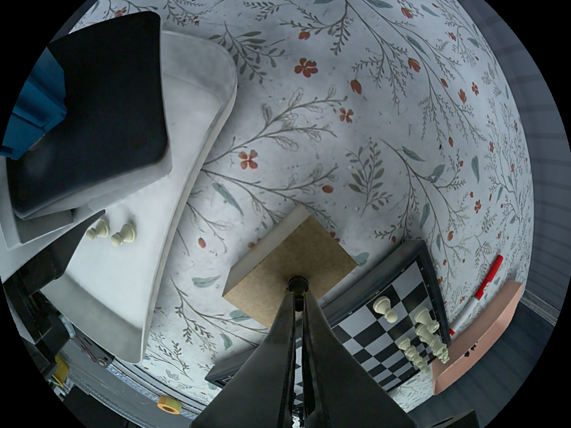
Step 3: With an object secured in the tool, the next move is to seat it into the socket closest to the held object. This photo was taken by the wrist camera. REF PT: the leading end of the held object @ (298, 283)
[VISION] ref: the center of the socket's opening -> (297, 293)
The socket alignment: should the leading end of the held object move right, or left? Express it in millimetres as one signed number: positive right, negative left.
-1.8
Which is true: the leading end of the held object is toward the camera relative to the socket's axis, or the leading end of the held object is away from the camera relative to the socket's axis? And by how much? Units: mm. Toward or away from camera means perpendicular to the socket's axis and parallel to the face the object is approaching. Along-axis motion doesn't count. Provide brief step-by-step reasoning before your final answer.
Leading end at (298, 283), socket at (297, 293)
Gap along the axis ≈ 0.8 mm
Pushed straight in, it lands at (298, 282)
Its miss has a component of 10.5 px toward the camera
Scale that way ≈ 1.36 px/mm
Offset = 10.5 / 1.36 = 7.7 mm
Answer: 7.7 mm toward
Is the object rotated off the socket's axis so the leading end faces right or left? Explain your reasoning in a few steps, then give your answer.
Leading end at (298, 283)
20 mm back along its center line: (298, 304)
If it were straight, that would be at (304, 304)
The difference has a component of 5.4 px left
At about 2.05 px/mm, that's 5.4 / 2.05 = 2.6 mm
Its tail end leans asin(2.6 / 20) = 7° that way, so its leading end points right
Answer: right
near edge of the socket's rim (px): (294, 282)
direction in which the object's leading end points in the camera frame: [0.04, -0.22, 0.98]
